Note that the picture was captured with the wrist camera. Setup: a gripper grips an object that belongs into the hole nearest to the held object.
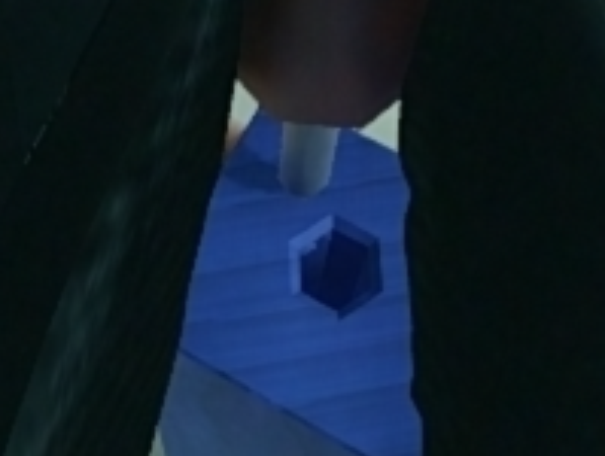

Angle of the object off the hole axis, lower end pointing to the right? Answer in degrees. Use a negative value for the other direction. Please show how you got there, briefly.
Lower end at (301, 186)
20 mm back along its center line: (319, 68)
If it were straight, that would be at (318, 75)
The difference has a component of 0.4 px to the right
At about 14.85 px/mm, that's 0.4 / 14.85 = 0.0 mm
Its top leans asin(0.0 / 20) = 0° that way
Answer: 0
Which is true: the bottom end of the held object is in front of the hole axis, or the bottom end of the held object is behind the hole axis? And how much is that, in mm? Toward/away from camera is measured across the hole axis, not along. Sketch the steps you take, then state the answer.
Lower end at (301, 186), hole at (336, 265)
Gap along the axis ≈ 1.1 mm
Pushed straight in, it lands at (301, 191)
Its miss has a component of 65.8 px away from the viewer
Scale that way ≈ 12.44 px/mm
Offset = 65.8 / 12.44 = 5.3 mm
Answer: behind, 5.3 mm
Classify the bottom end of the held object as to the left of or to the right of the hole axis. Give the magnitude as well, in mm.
left, 4.0 mm
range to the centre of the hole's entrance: 9.1 cm
